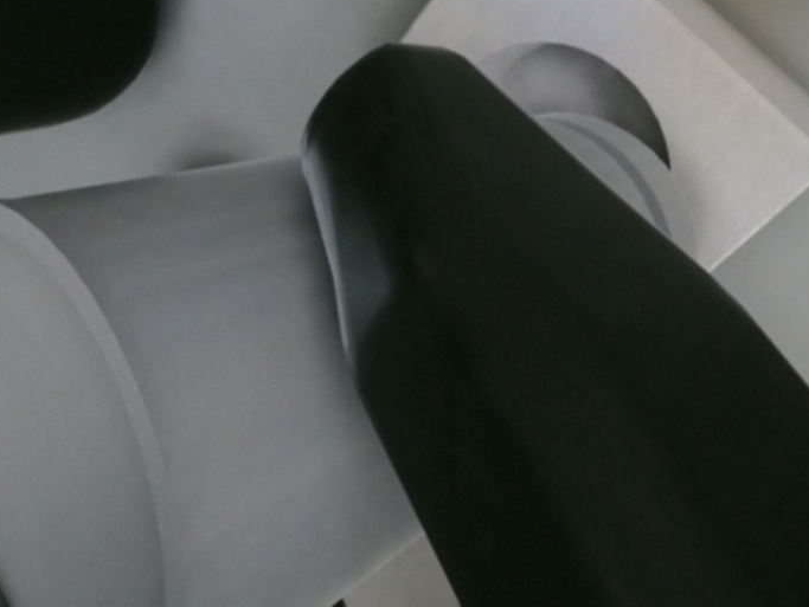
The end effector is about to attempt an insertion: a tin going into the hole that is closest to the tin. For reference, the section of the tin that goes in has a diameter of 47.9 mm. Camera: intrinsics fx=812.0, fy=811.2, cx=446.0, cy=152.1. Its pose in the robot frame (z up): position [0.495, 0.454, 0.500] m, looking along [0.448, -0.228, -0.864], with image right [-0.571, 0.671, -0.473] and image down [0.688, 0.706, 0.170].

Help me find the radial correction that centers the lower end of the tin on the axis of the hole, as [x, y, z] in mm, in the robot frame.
[-3.2, -14.0, 0.0]
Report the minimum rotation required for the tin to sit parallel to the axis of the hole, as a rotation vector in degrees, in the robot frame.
[-8, -4, 0]
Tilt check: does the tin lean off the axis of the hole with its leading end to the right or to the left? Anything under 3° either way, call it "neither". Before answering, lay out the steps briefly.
Leading end at (574, 241)
50 mm back along its center line: (395, 317)
If it were straight, that would be at (445, 343)
The difference has a component of 53.5 px to the left
At about 6.71 px/mm, that's 53.5 / 6.71 = 8.0 mm
Its back end leans asin(8.0 / 50) = 9° that way, so its leading end points to the right
So: Right
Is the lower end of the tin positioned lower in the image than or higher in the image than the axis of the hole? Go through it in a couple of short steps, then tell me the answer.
Leading end at (574, 241), hole at (541, 170)
Gap along the axis ≈ 4.4 mm
Pushed straight in, it lands at (582, 235)
Its miss has a component of 59.2 px toward the bottom of the picture
Scale that way ≈ 5.13 px/mm
Offset = 59.2 / 5.13 = 11.5 mm
So: Lower
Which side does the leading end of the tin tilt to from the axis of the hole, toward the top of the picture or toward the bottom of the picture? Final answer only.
Down
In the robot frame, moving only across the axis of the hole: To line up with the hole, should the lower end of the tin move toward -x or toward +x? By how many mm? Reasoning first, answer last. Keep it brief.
Move to the right ≈ -8.6 mm, along [-0.65, 0.76, 0.00]
Move toward the bottom of the picture ≈ -11.5 mm, along [0.76, 0.65, 0.00]
x: -8.6 × -0.65 + -11.5 × 0.76 = -3.2 mm
So: -x, 3.2 mm
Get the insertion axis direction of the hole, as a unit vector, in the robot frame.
[0.00, 0.00, -1.00]
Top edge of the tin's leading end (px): (581, 114)
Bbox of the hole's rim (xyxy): [430, 42, 670, 294]
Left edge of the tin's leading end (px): (470, 220)
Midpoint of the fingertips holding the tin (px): (250, 295)
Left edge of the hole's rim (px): (429, 158)
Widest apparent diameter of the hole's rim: 257 px
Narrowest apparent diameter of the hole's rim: 234 px
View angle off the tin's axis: 31°
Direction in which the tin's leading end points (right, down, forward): [0.61, -0.12, 0.79]
